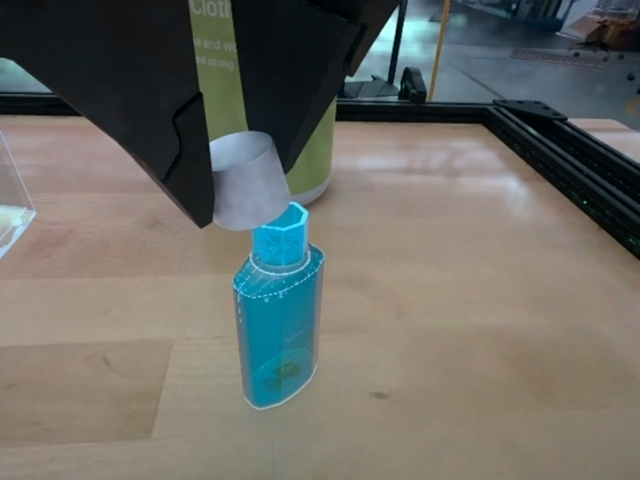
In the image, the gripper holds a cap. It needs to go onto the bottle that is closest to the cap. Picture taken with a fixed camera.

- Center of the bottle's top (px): [279, 214]
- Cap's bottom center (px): [252, 206]
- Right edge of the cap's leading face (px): [291, 197]
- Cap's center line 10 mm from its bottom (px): [241, 176]
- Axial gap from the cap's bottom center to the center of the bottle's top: 7.3 mm
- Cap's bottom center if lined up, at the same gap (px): [279, 194]
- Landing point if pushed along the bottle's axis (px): [253, 227]
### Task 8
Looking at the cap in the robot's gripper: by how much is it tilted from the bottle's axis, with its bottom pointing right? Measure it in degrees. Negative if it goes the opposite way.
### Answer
13.9
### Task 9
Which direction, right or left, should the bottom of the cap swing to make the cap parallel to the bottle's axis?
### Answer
Left
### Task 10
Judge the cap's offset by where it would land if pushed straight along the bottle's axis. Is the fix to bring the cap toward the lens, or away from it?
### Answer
Away from the lens, 6.7 mm.
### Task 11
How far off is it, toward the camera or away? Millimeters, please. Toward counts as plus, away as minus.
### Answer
+6.7 mm
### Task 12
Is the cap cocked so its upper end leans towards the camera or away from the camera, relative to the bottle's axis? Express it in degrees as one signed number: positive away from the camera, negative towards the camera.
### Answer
-0.8
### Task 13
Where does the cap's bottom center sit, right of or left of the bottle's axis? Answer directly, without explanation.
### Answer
Left
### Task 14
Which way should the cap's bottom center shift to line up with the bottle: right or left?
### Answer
Right
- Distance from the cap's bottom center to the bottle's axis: 10.6 mm
